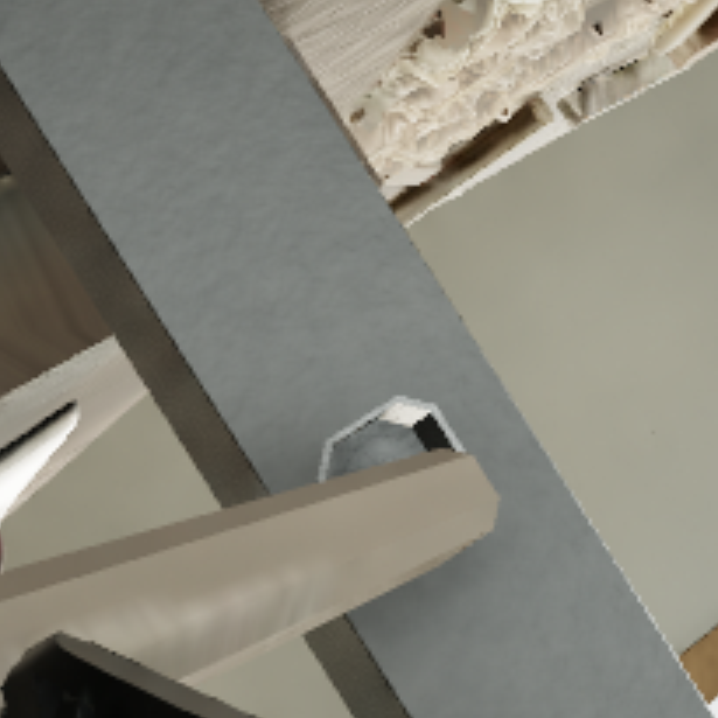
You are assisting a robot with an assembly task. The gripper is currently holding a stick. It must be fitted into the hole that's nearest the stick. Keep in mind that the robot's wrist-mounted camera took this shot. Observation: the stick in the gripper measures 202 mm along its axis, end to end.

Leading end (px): (438, 507)
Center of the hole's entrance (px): (394, 469)
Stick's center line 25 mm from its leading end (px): (363, 536)
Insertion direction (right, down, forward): [-0.20, 0.18, 0.96]
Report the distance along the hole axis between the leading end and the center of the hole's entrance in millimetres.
Hard to tell when looking along the axis: about 4 to 26 mm. A side view would settle it.
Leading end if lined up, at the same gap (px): (419, 453)
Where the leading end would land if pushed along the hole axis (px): (411, 519)
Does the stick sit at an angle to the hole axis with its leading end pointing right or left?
Right
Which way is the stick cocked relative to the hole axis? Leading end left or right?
Right
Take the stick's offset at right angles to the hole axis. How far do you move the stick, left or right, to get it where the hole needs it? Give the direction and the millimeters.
1.7 mm left
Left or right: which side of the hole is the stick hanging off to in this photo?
right
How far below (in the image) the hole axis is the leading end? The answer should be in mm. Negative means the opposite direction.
4.8
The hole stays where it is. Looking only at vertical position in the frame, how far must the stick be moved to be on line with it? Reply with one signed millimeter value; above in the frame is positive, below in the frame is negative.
+4.8 mm
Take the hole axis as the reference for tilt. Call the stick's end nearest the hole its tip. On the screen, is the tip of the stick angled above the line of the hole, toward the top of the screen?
Yes
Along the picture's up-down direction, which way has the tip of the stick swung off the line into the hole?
Upward
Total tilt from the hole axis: 26 deg
